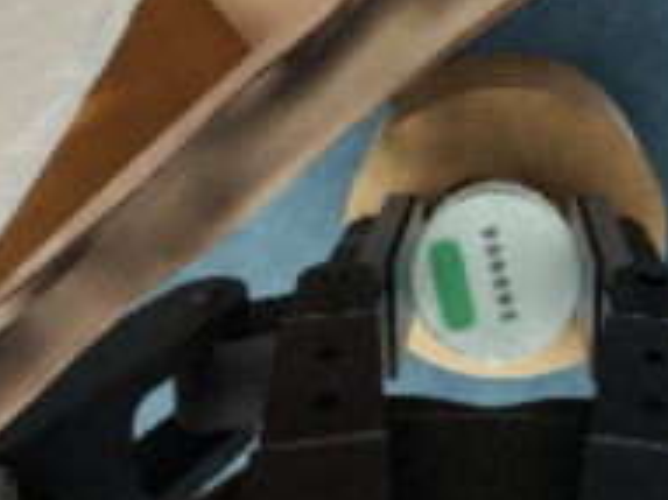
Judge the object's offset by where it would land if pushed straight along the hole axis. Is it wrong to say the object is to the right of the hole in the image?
Yes
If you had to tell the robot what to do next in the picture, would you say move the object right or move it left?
I'd say move it right.
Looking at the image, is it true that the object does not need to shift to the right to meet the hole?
No
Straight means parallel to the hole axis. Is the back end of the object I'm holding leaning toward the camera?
Yes.
